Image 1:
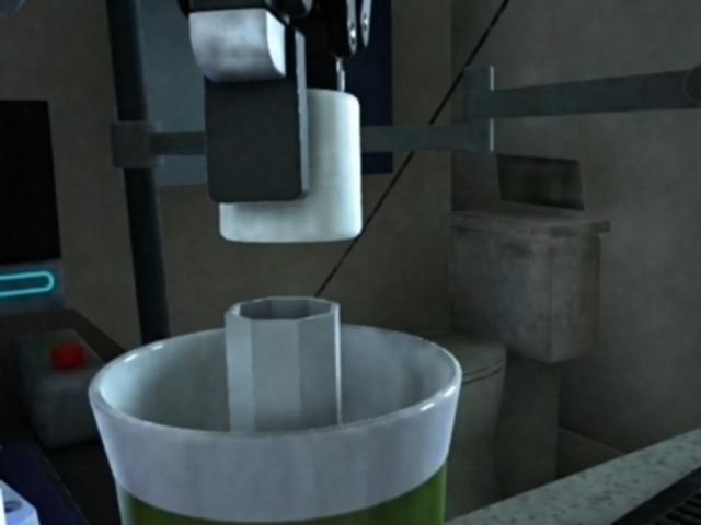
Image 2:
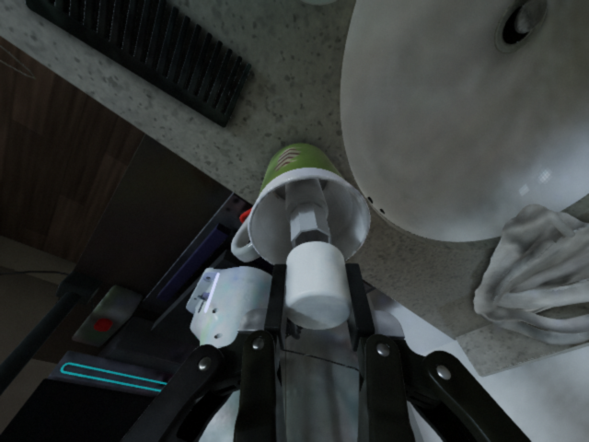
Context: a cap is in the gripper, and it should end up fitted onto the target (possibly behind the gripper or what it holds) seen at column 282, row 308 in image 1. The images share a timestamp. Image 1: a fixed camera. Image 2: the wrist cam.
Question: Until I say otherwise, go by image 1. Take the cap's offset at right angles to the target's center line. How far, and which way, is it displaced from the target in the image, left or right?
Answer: 2.8 mm right
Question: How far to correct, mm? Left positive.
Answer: 2.8 mm
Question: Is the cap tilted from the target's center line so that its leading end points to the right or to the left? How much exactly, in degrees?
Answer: Left, 1 degree
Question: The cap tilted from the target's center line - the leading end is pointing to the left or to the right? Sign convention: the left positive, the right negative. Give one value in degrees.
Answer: +1
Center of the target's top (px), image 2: (311, 244)
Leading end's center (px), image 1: (291, 237)
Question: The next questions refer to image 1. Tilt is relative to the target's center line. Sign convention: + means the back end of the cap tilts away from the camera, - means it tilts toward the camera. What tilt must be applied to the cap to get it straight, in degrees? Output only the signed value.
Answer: -4
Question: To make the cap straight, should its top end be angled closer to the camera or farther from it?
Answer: It should be angled closer to the camera.
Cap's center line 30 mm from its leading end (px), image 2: (317, 305)
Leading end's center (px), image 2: (314, 260)
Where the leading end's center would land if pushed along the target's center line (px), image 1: (293, 308)
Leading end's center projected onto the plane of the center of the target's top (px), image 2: (311, 241)
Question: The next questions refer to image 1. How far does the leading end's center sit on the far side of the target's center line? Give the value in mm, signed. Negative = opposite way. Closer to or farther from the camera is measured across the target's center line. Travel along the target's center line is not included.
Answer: -0.9
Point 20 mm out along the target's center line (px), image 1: (279, 228)
